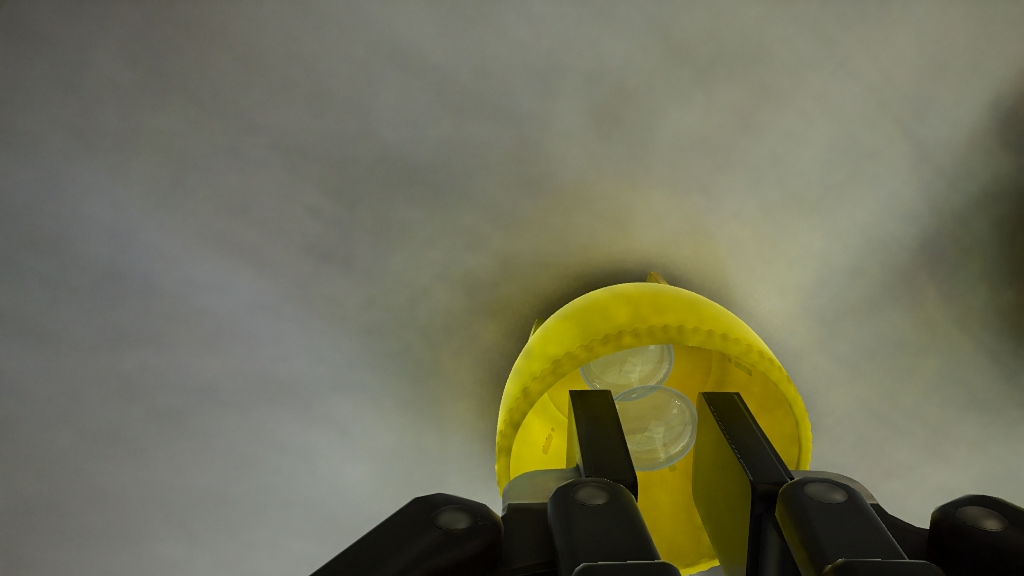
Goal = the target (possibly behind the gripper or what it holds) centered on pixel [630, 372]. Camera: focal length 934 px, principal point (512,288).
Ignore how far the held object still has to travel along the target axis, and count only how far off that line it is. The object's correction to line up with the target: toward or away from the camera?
Away
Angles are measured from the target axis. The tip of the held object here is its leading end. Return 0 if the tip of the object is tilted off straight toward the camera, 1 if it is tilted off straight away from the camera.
0
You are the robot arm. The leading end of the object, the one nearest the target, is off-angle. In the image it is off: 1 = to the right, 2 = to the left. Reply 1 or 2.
1
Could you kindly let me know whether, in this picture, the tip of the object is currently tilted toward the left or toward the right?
The tip is tilted toward the right.
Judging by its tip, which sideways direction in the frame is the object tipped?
Right
